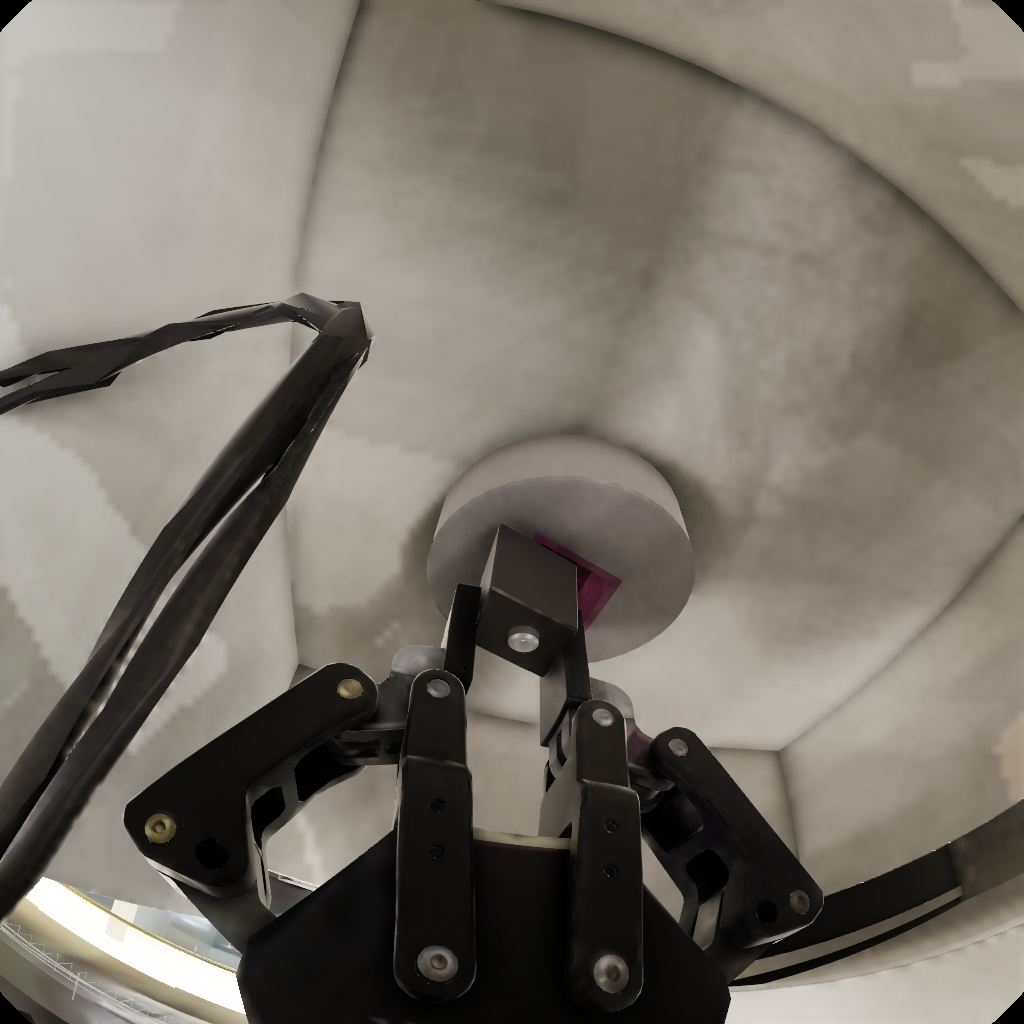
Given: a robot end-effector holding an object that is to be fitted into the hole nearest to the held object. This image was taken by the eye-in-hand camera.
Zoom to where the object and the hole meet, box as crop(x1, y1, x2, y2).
crop(420, 430, 680, 690)
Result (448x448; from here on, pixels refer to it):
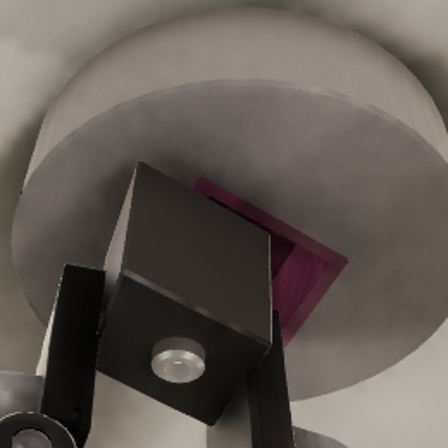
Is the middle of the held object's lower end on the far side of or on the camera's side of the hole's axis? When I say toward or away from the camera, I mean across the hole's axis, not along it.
camera's side
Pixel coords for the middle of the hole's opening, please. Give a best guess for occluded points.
(242, 276)
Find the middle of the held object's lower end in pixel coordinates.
(181, 245)
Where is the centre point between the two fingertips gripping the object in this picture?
(159, 329)
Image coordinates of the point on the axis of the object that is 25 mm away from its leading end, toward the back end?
(171, 359)
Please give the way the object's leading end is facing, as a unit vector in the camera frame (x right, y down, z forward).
[0.08, -0.60, 0.79]
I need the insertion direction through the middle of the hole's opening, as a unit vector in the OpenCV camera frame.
[0.08, -0.61, 0.79]
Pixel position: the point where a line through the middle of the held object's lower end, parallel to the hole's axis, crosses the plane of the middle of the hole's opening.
(183, 228)
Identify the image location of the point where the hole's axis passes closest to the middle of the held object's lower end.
(242, 293)
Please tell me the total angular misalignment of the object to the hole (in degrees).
1°
